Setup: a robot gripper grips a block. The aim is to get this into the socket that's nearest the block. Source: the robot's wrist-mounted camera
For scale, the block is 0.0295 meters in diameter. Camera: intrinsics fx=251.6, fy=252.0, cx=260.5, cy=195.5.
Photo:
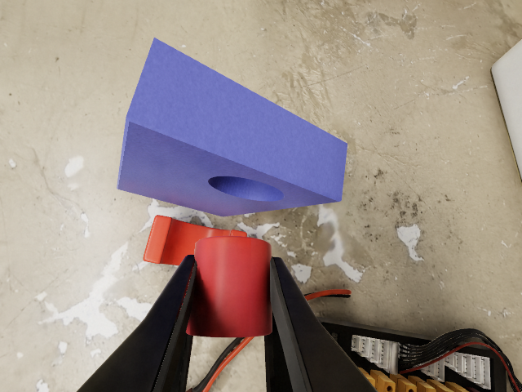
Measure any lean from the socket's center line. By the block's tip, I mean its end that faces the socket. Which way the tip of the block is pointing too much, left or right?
It points too much to the left.
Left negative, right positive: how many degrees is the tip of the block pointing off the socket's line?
-8.7°
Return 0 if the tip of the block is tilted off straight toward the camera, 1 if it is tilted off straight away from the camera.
1
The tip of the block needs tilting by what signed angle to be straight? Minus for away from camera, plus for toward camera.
+10.1°
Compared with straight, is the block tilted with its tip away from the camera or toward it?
It's tilted with its tip away from the camera.
